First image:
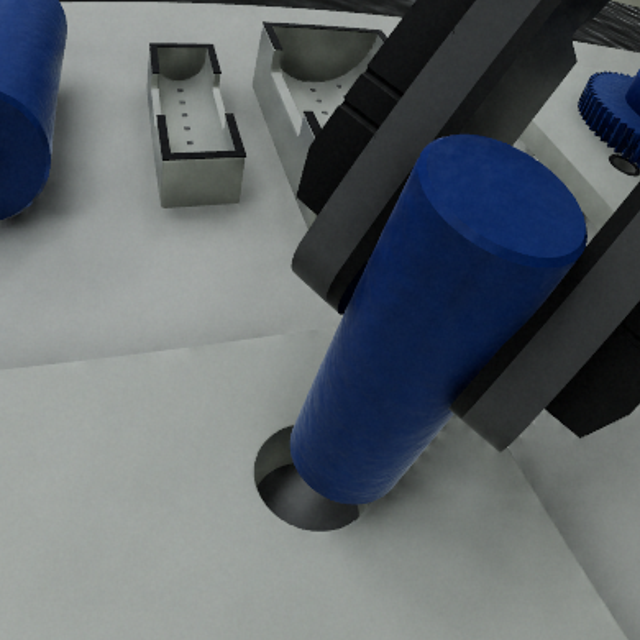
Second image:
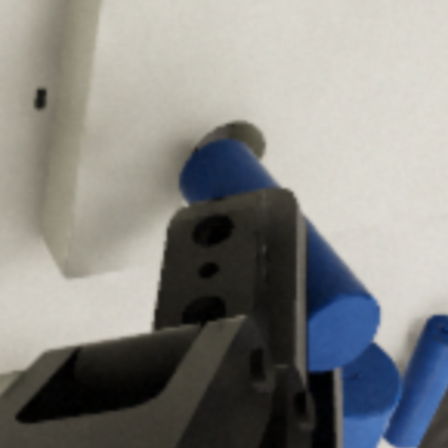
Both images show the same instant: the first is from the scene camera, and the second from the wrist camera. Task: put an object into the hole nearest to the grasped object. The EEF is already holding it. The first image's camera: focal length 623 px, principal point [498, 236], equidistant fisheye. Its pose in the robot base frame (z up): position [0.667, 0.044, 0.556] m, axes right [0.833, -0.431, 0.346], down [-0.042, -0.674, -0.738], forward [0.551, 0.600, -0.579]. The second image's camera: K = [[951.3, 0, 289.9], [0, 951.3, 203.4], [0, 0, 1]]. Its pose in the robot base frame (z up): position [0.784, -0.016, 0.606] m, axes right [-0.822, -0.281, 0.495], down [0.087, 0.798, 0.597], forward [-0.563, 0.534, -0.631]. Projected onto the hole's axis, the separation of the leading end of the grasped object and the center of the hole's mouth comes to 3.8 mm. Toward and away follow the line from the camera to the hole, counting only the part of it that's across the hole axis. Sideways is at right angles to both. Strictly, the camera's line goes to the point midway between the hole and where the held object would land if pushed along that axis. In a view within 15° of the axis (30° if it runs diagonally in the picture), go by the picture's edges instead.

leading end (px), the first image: [345, 452]
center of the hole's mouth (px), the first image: [315, 474]
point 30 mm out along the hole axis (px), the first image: [352, 341]
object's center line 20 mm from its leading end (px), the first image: [392, 376]
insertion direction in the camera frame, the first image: [-0.35, 0.74, 0.58]
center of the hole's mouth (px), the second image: [227, 158]
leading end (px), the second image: [216, 174]
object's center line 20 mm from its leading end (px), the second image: [261, 232]
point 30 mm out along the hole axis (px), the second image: [304, 254]
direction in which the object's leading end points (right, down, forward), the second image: [-0.45, -0.54, 0.72]
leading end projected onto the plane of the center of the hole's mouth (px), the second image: [208, 162]
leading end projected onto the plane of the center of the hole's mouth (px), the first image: [341, 465]
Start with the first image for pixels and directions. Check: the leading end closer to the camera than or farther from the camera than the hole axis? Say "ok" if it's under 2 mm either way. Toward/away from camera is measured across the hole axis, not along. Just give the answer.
farther
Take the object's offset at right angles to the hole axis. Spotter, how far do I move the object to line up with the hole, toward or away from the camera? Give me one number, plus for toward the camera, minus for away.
+2.8 mm
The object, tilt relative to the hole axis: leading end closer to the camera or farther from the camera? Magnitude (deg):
1° farther
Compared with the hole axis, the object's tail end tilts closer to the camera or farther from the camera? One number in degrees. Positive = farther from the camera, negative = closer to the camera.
-1
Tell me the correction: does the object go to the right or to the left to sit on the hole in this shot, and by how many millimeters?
To the left, 3.2 millimeters
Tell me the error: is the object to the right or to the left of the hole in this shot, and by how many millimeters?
To the right, 3.2 millimeters
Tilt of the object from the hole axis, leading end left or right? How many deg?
6° left
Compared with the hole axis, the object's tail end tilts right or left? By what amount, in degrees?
6° right
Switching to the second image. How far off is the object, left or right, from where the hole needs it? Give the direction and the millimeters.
3.5 mm left
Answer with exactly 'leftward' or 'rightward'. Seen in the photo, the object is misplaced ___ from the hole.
leftward
